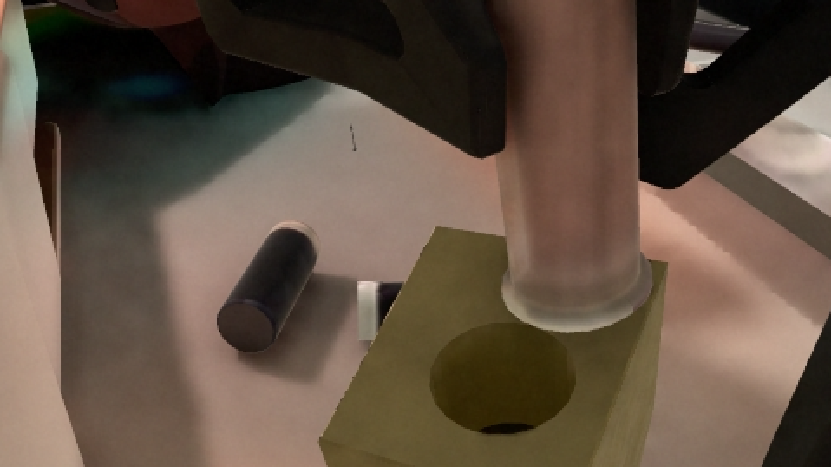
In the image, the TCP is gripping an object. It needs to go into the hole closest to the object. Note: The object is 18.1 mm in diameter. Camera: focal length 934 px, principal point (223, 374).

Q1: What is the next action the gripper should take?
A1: Tilt the object's tail end 2.4° right and 8.9° towards the camera, pivoting on its leading end. Shift the object 1.03 cm left and 0.18 cm towards the camera. Then push it straight in.
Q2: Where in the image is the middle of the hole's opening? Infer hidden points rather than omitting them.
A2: (500, 376)
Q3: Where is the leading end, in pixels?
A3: (575, 289)
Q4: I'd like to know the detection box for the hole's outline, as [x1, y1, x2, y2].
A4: [429, 322, 575, 434]
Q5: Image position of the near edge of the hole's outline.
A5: (502, 435)
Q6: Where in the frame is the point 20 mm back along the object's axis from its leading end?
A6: (565, 156)
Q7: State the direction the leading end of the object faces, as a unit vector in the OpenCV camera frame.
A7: [0.29, 0.72, 0.63]
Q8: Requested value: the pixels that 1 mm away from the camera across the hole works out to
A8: 5.5
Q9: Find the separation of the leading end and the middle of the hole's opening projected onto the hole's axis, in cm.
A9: 1.55
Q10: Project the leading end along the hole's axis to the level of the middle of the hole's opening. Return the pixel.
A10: (576, 362)
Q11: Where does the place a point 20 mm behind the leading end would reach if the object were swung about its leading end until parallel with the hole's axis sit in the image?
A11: (575, 171)
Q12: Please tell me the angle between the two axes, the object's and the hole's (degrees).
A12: 9.2
